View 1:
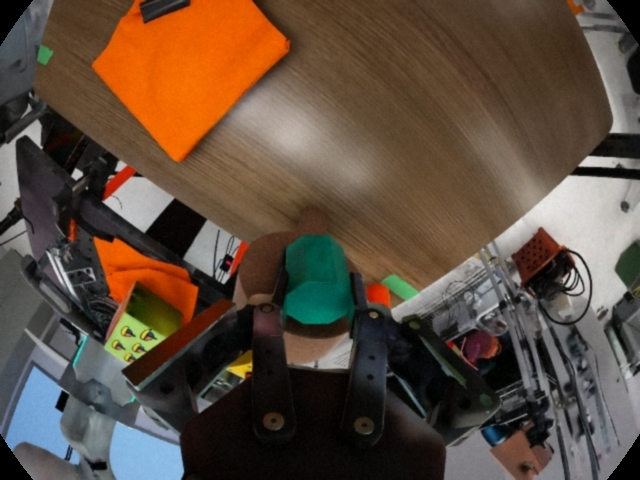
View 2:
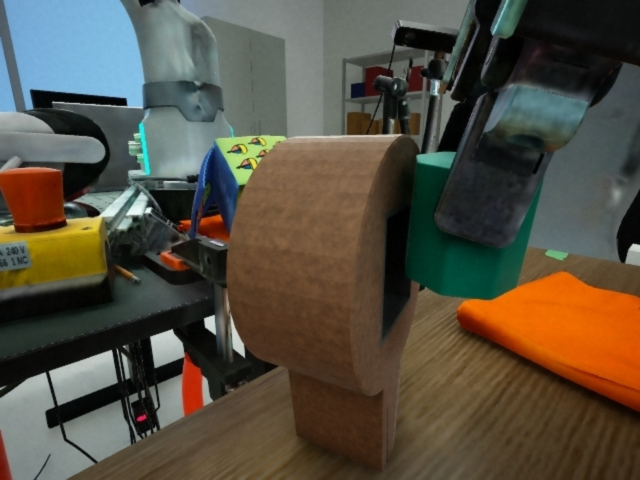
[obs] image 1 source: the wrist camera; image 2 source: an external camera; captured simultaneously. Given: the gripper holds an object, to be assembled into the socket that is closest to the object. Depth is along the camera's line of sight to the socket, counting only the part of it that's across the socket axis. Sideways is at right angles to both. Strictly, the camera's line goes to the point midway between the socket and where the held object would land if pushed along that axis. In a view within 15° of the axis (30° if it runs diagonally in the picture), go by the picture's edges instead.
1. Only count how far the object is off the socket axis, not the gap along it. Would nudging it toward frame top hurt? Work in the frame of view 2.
Yes

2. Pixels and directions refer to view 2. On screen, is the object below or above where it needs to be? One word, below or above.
above

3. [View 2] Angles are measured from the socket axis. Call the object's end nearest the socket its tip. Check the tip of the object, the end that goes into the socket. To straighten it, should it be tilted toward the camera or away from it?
Away from it

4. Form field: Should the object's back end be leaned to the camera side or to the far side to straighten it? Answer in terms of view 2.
The back end should be leaned 15.2° to the camera side.

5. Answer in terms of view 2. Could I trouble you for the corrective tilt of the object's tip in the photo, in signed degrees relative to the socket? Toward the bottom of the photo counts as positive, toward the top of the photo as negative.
-2.0°

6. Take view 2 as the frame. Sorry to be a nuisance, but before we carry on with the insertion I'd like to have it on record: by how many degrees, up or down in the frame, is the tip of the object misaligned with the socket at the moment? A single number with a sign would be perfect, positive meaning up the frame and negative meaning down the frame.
-2.0°

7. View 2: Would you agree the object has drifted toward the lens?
Yes

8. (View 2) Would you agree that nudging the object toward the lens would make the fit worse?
Yes
